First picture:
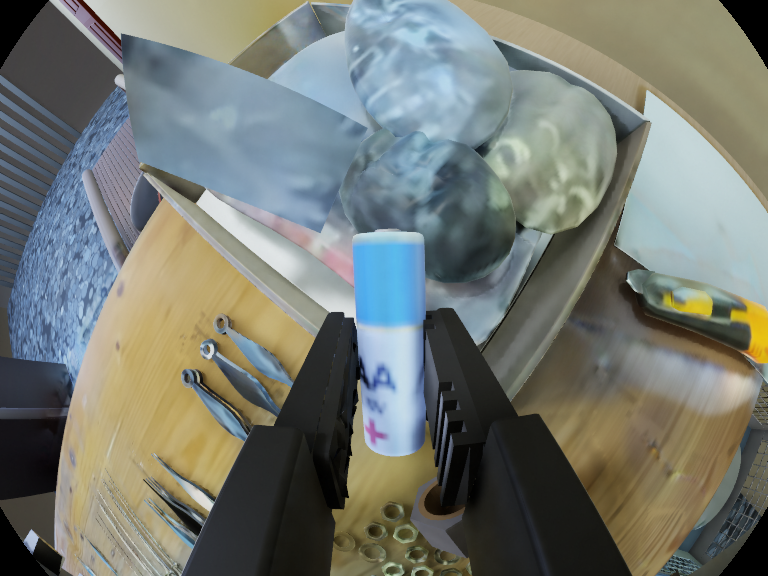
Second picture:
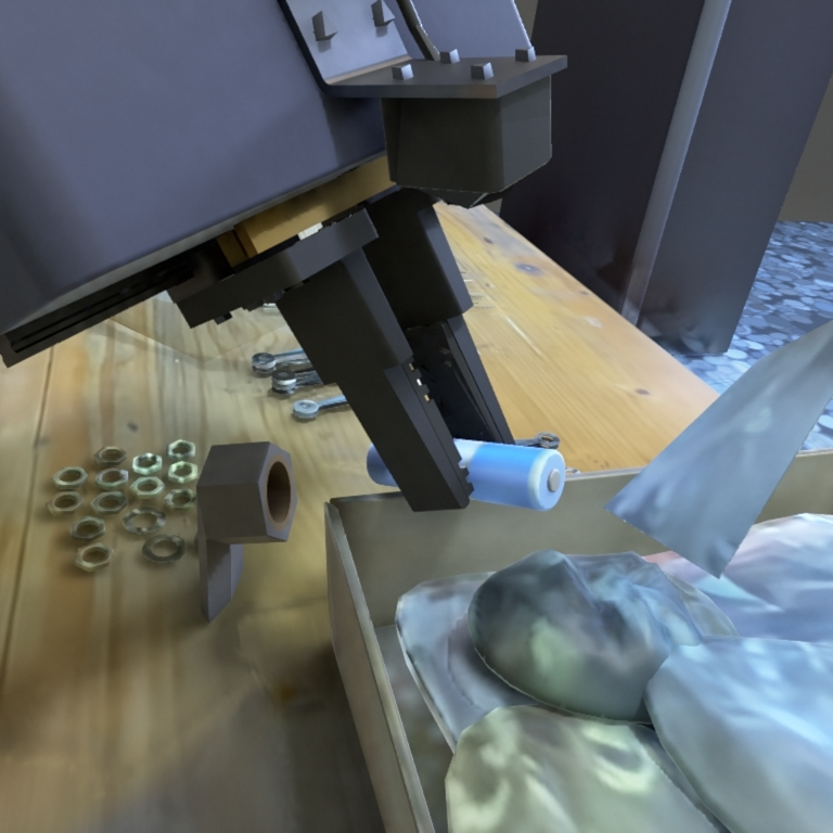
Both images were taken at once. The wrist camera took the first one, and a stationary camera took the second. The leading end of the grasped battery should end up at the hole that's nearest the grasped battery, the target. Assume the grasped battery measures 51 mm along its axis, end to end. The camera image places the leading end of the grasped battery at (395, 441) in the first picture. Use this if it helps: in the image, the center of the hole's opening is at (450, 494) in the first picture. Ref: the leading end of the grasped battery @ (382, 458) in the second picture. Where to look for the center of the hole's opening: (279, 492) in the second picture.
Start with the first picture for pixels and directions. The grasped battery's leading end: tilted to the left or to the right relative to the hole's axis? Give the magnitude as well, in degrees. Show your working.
Leading end at (395, 441)
50 mm back along its center line: (388, 234)
If it were straight, that would be at (292, 264)
The difference has a component of 93.9 px to the right
At about 4.55 px/mm, that's 93.9 / 4.55 = 20.6 mm
Its rear end leans asin(20.6 / 50) = 24° that way, so its leading end points to the left
=> 24° left

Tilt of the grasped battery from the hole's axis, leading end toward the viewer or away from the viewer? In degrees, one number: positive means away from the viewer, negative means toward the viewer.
13

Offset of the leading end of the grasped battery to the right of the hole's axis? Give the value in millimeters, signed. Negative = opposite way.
-4.8

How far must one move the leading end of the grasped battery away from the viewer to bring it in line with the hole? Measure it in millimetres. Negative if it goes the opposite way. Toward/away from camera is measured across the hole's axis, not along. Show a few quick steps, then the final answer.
The first picture: leading end at (395, 441), hole at (450, 494)
The second picture: leading end at (382, 458), hole at (279, 492)
Let g be the gap along the axis, d the offset away from the first picture's camera, and s the offset to the right in the first picture
s ≈ -4.8 mm
In the first picture it looks 18.7 mm out along the axis: 0.75 g + 0.66 d + 0.02 s = 18.7
In the second picture it looks -7.5 mm across the axis (down is positive): 0.67 d + 0.74 s = -7.5
Solving: g = 30.2 mm, d = -5.9 mm
=> 5.9
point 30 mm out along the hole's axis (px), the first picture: (406, 424)
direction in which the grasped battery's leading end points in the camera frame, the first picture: [0.04, 0.99, 0.13]
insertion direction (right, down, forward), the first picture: [0.48, 0.88, 0.02]
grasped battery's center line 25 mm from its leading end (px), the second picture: (460, 468)
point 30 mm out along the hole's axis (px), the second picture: (384, 486)
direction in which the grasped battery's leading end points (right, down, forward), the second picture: [-0.80, -0.08, 0.60]
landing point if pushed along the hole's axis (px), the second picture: (276, 465)
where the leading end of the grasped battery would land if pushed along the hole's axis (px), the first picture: (443, 512)

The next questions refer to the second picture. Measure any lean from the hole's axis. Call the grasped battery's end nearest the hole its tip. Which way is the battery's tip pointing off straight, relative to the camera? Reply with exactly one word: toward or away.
away

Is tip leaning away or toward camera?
away

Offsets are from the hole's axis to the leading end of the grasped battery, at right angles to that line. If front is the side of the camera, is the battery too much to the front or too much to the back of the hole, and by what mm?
Too much to the front, 1.0 mm.

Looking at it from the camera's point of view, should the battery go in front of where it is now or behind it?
behind
